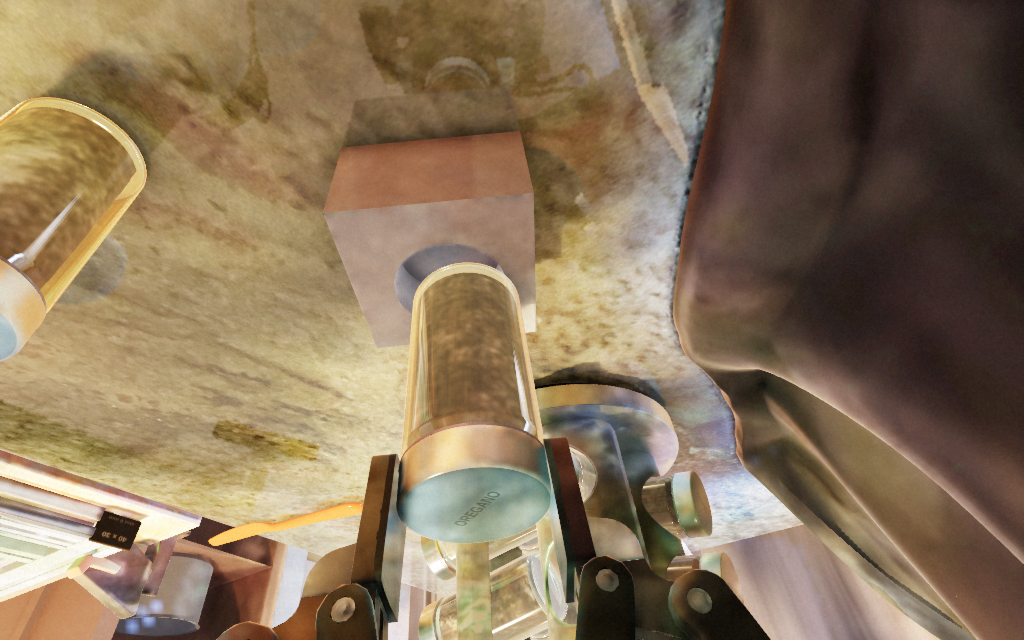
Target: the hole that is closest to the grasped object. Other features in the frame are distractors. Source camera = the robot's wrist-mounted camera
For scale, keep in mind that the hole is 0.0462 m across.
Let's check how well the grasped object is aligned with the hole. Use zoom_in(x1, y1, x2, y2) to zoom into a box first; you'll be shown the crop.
zoom_in(200, 130, 600, 530)
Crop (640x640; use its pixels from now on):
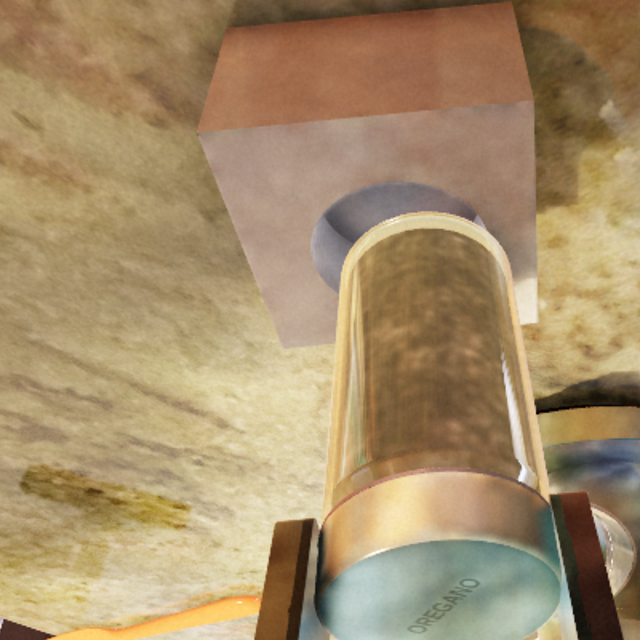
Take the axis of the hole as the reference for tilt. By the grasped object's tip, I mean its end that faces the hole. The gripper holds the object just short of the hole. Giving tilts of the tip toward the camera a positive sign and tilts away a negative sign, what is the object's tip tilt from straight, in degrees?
-6°
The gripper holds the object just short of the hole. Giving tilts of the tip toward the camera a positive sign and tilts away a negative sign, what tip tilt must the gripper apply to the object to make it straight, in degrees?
+6°
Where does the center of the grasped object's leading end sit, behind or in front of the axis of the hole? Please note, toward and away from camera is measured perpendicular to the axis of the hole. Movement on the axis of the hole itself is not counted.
behind
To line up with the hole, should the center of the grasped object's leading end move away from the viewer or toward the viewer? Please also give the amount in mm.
toward, 4.8 mm
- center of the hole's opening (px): [401, 252]
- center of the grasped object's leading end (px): [426, 276]
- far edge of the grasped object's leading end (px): [427, 335]
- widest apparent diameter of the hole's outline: 179 px
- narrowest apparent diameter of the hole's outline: 130 px
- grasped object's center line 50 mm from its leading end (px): [433, 423]
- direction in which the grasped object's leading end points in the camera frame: [-0.10, -0.66, 0.75]
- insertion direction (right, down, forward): [-0.09, -0.73, 0.68]
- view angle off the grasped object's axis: 39°
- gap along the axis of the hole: 4.2 mm
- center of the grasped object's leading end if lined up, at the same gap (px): [401, 263]
